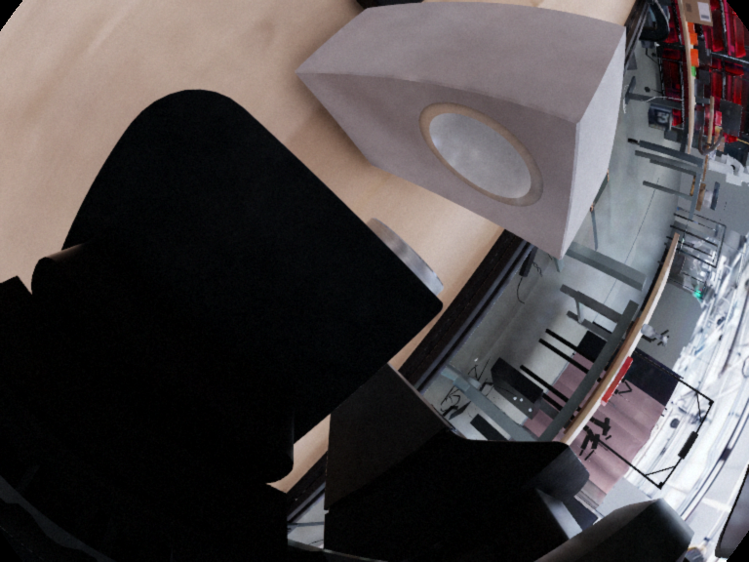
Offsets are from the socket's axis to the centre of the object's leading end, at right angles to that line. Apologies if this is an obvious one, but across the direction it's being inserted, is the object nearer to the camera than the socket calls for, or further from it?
further

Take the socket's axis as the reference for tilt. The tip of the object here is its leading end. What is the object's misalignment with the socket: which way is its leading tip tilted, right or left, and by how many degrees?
Right, 7 degrees
